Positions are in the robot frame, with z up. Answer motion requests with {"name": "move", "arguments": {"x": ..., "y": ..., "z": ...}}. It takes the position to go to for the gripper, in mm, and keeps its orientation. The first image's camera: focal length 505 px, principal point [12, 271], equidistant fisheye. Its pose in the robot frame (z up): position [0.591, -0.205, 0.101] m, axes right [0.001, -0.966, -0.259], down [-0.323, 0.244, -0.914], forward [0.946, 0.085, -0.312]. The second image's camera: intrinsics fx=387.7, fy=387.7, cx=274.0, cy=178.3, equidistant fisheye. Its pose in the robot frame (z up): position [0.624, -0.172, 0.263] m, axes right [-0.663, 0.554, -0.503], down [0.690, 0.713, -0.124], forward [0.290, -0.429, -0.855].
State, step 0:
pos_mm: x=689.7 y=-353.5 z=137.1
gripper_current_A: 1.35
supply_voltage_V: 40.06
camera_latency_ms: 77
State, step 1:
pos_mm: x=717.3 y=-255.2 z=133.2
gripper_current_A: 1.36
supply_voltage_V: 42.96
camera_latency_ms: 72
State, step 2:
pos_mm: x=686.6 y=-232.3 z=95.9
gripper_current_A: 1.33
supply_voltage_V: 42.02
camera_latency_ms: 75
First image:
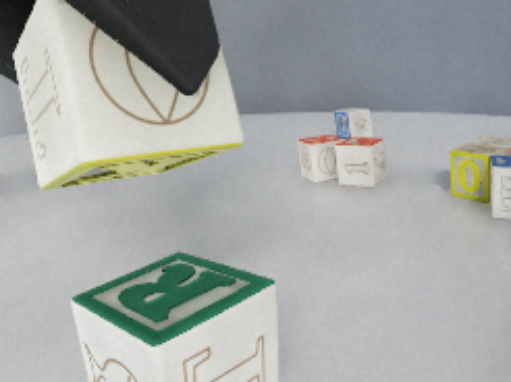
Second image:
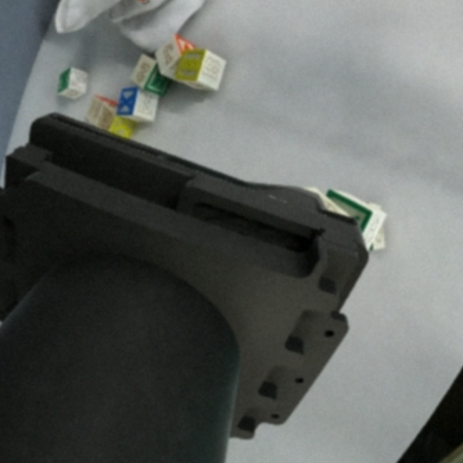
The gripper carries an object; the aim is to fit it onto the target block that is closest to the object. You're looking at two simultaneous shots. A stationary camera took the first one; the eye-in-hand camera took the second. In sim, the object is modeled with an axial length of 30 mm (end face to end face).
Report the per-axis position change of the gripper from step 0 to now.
x=-3.1 y=121.2 z=-41.2
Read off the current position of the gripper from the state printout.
x=686.6 y=-232.3 z=95.9
